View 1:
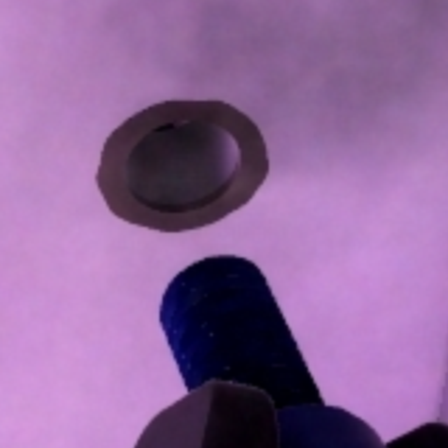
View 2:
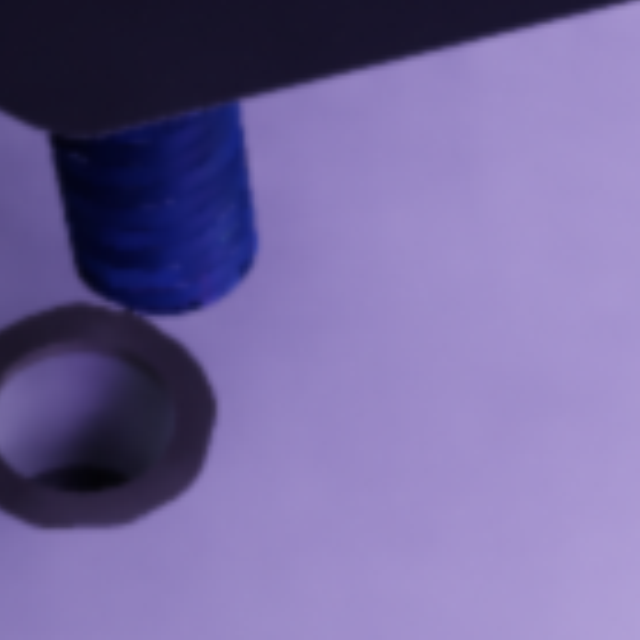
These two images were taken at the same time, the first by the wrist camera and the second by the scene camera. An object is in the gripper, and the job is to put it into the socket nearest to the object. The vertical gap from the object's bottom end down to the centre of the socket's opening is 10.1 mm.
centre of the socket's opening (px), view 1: (182, 167)
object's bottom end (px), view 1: (212, 298)
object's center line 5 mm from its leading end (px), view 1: (228, 339)
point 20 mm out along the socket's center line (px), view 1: (235, 355)
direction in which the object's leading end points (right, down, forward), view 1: [-0.25, -0.44, 0.86]
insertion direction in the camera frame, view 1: [-0.20, -0.56, 0.81]
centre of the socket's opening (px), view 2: (81, 415)
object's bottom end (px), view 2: (166, 251)
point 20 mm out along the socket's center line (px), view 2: (82, 121)
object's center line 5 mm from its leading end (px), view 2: (153, 175)
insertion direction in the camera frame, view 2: [0.05, 0.56, 0.83]
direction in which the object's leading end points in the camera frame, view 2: [0.19, 0.56, 0.81]
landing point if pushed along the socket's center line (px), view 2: (160, 393)
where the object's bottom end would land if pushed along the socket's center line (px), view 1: (186, 206)

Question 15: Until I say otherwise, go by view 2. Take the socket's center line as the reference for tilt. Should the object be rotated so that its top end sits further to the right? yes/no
yes

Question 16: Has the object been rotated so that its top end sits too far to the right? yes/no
no

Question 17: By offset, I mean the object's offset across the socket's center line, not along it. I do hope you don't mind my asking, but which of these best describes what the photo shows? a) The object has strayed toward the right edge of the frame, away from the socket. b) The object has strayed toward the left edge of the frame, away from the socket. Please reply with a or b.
a

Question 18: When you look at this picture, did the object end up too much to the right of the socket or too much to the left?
right

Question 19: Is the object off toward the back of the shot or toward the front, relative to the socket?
Toward the back
